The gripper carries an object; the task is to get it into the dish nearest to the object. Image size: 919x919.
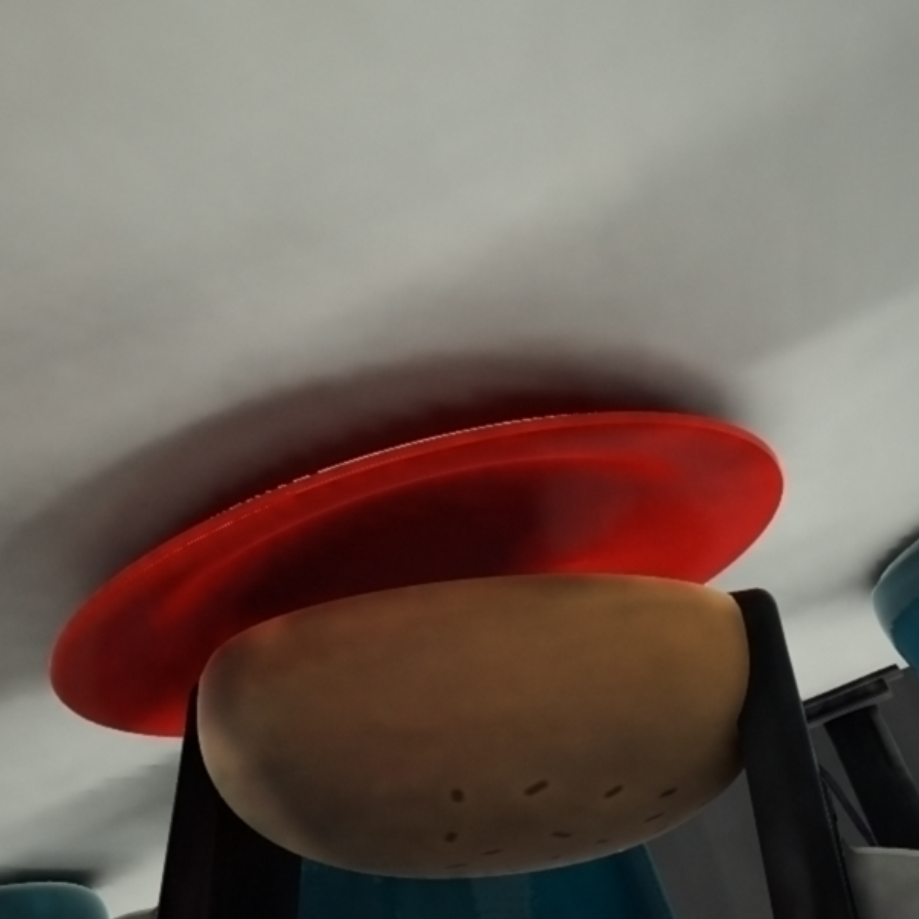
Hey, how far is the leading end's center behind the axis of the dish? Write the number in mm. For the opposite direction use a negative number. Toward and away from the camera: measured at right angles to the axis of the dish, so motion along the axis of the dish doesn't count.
-8
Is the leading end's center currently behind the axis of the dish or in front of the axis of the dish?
in front
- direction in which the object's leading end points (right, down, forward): [-0.08, -0.85, 0.52]
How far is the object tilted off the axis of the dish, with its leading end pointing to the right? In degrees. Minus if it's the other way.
11.9
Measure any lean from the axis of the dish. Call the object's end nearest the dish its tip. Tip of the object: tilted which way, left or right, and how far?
11.9° to the right
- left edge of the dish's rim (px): [121, 708]
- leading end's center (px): [483, 649]
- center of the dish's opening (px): [432, 612]
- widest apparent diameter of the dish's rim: 646 px
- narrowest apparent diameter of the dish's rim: 205 px
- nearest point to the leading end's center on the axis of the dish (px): [450, 675]
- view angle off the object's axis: 75.6 degrees
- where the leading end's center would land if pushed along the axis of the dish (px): [464, 584]
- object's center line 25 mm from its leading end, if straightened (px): [546, 863]
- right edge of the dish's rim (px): [724, 522]
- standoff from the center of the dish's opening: 9 mm
